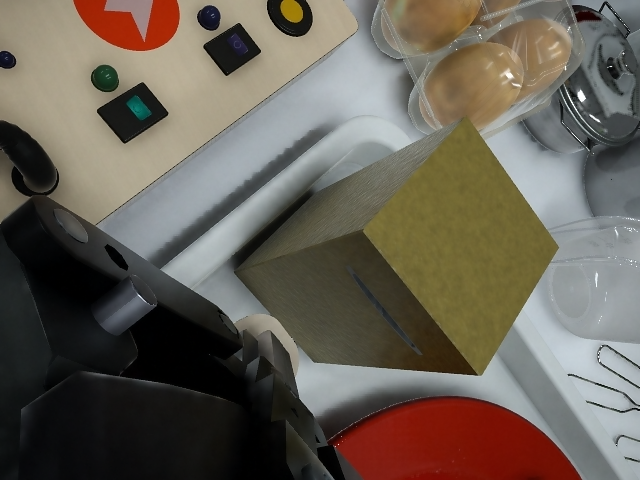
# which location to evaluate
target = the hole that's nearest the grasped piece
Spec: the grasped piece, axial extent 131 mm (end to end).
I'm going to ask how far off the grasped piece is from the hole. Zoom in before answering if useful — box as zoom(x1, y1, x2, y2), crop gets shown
zoom(180, 170, 430, 420)
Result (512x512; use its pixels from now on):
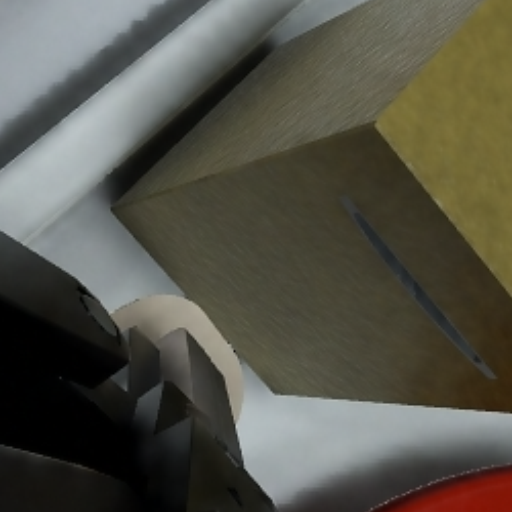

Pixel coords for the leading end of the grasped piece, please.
(216,331)

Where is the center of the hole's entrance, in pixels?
(415,290)

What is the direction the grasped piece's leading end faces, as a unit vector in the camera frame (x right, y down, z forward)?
[0.63, -0.57, 0.53]

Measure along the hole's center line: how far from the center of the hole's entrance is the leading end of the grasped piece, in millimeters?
19 mm

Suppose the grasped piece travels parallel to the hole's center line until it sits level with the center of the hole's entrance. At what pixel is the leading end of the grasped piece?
(287,252)

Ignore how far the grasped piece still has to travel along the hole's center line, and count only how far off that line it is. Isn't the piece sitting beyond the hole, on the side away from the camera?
Yes

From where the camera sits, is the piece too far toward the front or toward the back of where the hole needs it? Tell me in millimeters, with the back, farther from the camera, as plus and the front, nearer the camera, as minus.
+21 mm

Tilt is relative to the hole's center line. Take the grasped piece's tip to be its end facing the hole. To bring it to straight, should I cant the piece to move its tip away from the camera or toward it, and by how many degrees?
Tip toward the camera, 4.2°

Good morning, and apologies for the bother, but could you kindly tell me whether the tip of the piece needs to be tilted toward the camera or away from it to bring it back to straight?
Toward

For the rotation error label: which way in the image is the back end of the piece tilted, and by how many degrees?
Left, 3.2°

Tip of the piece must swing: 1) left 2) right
1

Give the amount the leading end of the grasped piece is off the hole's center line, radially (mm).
29
